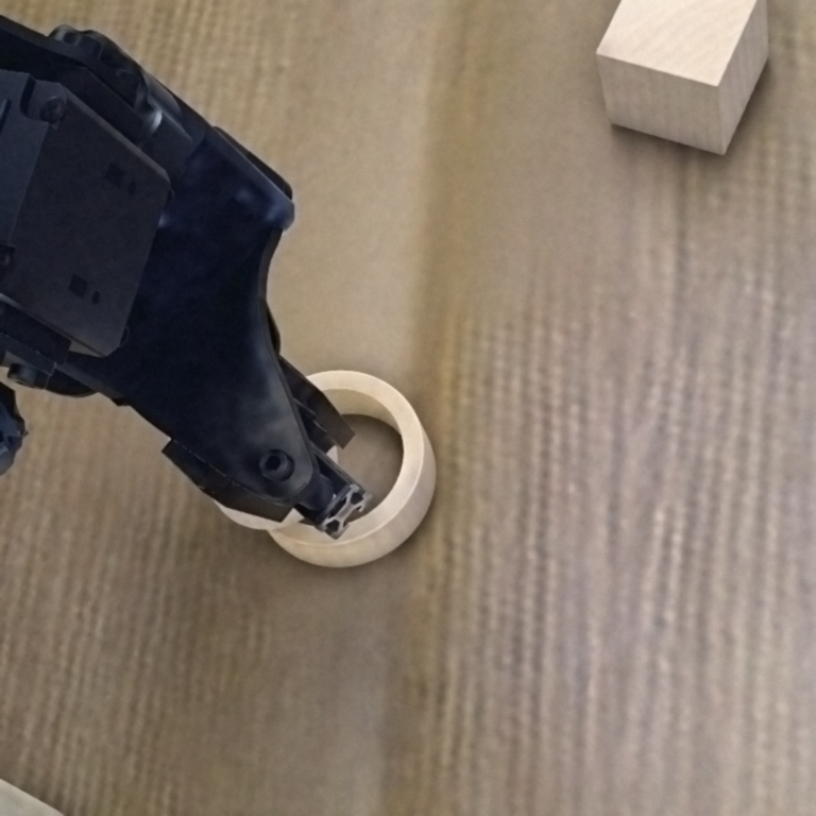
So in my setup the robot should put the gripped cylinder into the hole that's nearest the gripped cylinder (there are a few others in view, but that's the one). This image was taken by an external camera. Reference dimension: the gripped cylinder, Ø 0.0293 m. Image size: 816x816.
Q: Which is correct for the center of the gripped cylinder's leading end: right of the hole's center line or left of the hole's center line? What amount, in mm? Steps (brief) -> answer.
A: Lower end at (273, 467), hole at (330, 455)
Gap along the axis ≈ 1.3 mm
Pushed straight in, it lands at (274, 469)
Its miss has a component of 55.3 px left
Scale that way ≈ 4.43 px/mm
Offset = 55.3 / 4.43 = 12.5 mm
=> left, 12.5 mm
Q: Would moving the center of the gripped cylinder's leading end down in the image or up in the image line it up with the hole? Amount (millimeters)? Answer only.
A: up, 2.3 mm
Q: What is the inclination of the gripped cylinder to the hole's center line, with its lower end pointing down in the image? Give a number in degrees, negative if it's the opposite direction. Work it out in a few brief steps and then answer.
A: Lower end at (273, 467)
10 mm back along its center line: (260, 449)
If it were straight, that would be at (261, 450)
The difference has a component of 0.9 px up in the image
At about 4.3 px/mm, that's 0.9 / 4.3 = 0.2 mm
Its rear end leans asin(0.2 / 10) = 1° that way, so its lower end points down in the image
=> 1
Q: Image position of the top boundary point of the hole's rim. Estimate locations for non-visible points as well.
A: (331, 387)
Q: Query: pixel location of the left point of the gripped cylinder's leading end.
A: (209, 473)
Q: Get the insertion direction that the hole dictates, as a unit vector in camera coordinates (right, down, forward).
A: [0.20, 0.40, 0.90]
